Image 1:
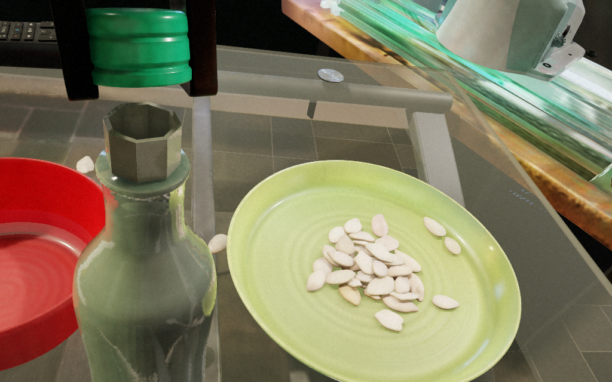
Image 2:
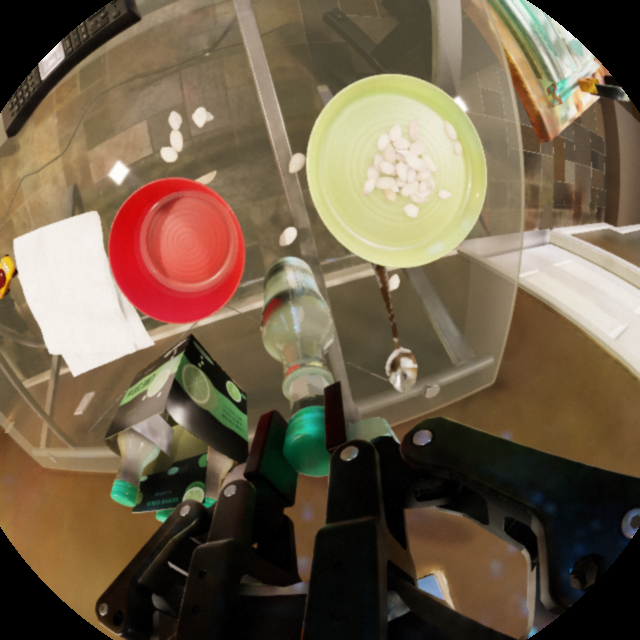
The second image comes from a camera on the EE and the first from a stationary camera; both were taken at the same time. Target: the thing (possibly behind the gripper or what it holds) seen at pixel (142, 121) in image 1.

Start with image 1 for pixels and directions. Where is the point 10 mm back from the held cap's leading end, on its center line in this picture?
(137, 38)
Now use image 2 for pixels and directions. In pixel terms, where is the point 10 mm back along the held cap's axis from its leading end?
(317, 445)
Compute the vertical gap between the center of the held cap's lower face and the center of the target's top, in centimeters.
1.24
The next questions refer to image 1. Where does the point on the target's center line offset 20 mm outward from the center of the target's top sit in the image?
(140, 52)
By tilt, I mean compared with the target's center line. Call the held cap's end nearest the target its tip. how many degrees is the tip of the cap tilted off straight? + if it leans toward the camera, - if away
+20°
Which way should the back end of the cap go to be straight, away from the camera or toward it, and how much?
Toward the camera, 20 degrees.
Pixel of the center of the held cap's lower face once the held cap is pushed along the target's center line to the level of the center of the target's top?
(142, 120)
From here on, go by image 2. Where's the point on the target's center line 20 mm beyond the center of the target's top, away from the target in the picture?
(320, 445)
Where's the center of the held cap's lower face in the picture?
(317, 430)
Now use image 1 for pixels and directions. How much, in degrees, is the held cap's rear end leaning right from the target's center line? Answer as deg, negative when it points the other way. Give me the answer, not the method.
-4
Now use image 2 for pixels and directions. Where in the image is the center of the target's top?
(313, 408)
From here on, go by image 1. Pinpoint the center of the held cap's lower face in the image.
(141, 79)
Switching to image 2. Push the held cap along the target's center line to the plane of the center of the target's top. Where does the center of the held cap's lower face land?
(313, 408)
